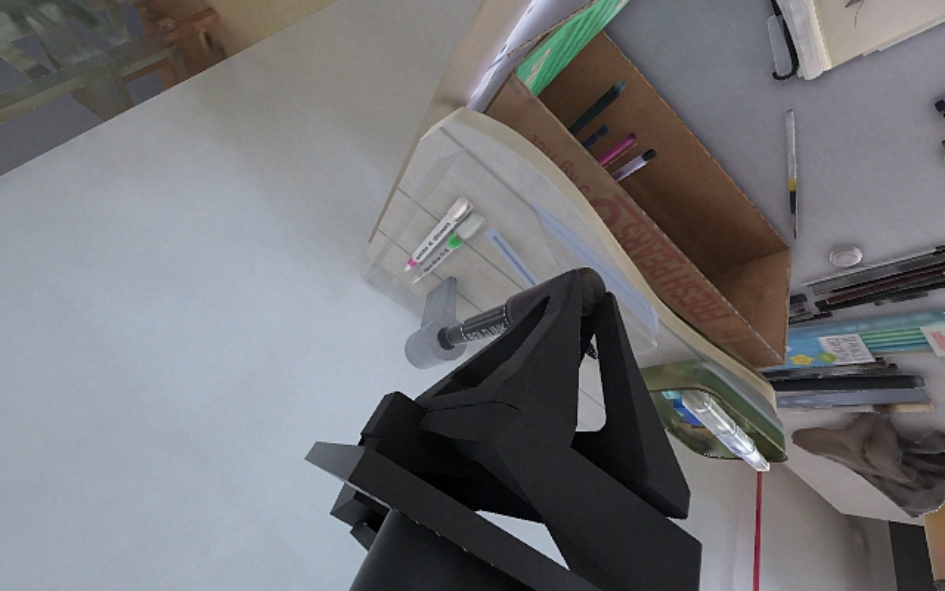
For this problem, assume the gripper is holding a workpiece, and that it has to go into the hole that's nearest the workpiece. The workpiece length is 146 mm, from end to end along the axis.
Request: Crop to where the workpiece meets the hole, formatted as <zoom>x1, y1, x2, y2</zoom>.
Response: <zoom>370, 260, 520, 410</zoom>
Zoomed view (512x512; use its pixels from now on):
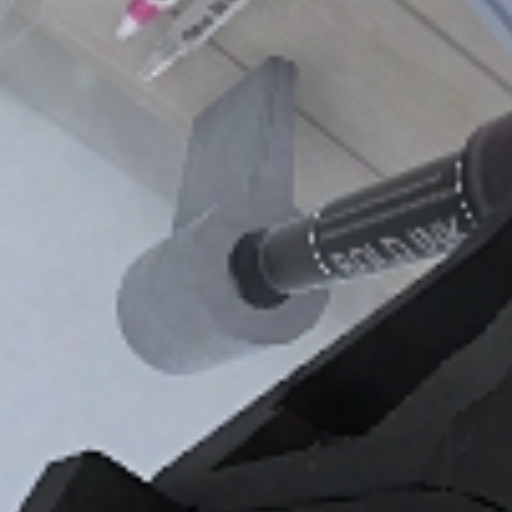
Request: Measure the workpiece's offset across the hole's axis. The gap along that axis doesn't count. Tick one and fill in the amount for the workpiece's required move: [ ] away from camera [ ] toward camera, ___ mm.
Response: Away from camera, 3 mm
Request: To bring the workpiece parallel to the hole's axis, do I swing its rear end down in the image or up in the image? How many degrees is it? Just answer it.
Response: 2.4° up
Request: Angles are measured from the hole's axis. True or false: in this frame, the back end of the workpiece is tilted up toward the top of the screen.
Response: False
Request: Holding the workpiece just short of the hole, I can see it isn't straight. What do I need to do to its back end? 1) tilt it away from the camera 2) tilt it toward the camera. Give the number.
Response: 1
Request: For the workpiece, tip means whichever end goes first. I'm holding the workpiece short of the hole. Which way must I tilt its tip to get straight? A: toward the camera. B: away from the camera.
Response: A
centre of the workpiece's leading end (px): (282, 260)
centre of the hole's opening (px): (263, 268)
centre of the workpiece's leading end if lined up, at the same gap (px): (294, 254)
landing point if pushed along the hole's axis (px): (252, 274)
